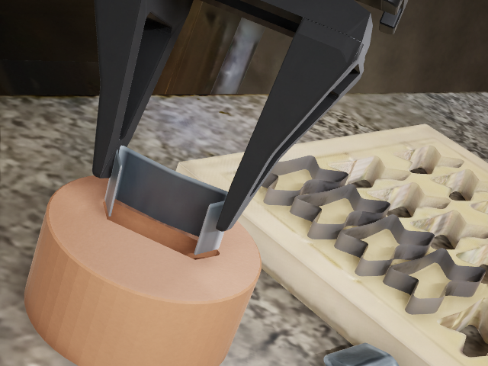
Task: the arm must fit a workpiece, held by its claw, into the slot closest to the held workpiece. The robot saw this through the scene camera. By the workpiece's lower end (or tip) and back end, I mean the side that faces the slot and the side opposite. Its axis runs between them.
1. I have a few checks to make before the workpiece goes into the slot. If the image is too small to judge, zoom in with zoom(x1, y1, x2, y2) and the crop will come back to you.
zoom(60, 106, 320, 366)
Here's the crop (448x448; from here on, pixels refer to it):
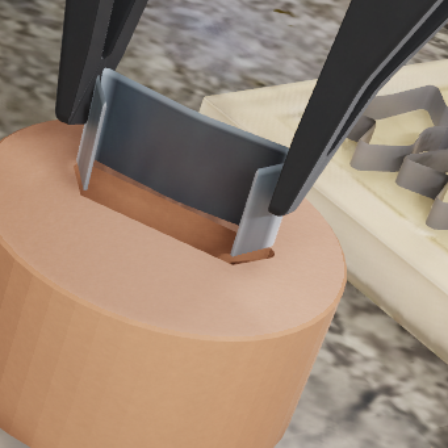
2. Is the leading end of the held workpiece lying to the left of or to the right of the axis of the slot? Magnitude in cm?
0.0 cm
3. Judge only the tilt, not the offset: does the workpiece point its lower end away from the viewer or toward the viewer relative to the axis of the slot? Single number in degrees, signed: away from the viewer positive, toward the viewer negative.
9
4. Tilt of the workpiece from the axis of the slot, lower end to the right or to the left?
Right
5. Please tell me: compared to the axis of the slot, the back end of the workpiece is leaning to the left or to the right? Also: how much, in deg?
Left, 3 degrees
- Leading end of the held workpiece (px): [168, 208]
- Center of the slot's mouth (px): [167, 217]
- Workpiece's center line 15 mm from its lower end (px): [183, 154]
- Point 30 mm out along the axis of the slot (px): [207, 98]
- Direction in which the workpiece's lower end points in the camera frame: [-0.26, 0.77, 0.58]
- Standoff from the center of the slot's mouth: 0.3 cm
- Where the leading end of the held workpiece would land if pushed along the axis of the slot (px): [164, 220]
